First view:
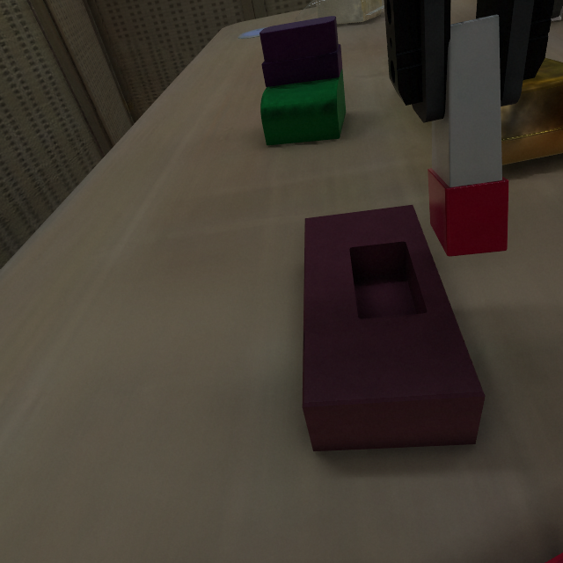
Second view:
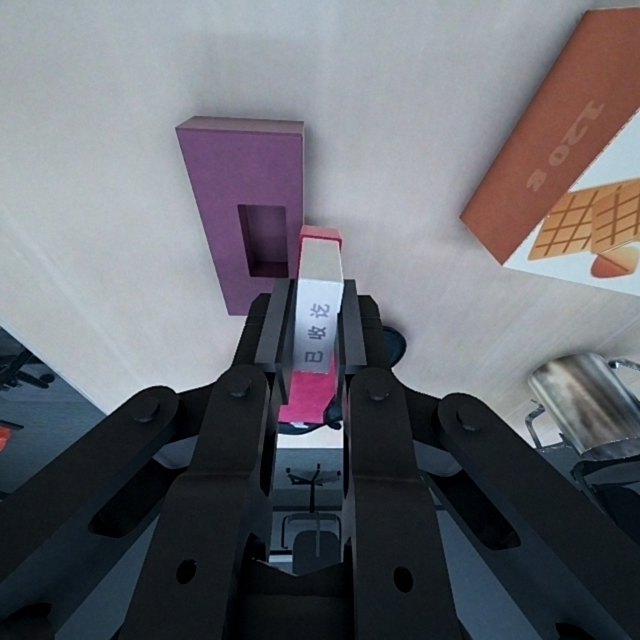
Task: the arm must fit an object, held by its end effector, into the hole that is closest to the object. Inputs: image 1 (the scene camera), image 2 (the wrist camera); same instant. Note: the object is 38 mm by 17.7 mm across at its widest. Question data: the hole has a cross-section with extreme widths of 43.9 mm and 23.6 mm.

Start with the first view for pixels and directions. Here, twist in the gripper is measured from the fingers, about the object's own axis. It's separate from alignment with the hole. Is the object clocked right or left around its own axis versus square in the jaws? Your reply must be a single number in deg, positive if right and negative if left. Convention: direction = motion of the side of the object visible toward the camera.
-6
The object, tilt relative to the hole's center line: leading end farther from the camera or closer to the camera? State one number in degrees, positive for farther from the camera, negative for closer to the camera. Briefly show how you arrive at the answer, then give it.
If it were straight, the object would be seen about 56° from end-on
It's seen about 71° from end-on
Its back end leans 71 - 56 = 15° farther from the camera, so its leading end points closer to the camera
So: -15
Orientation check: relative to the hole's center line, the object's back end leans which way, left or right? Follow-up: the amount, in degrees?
Left, 5°
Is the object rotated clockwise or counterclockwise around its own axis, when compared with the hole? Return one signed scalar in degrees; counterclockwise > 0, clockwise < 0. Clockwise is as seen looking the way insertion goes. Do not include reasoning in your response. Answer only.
-4
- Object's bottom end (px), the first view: (464, 235)
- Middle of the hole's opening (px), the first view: (384, 276)
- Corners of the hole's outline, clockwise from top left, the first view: (349, 247), (405, 241), (427, 313), (358, 319)
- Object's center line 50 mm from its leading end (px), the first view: (461, 82)
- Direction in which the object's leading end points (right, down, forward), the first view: [0.17, 0.91, 0.37]
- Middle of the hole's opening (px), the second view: (265, 245)
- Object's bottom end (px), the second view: (316, 265)
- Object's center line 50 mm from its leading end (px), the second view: (315, 309)
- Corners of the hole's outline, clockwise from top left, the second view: (236, 204), (285, 205), (289, 278), (249, 277)
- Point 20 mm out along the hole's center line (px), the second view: (260, 266)
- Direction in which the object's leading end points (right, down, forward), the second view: [0.00, -0.49, 0.87]
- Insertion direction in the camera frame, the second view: [-0.01, -0.72, 0.69]
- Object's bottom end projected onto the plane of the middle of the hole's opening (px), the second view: (316, 248)
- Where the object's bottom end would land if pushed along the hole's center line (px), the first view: (460, 270)
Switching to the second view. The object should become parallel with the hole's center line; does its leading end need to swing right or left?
Left
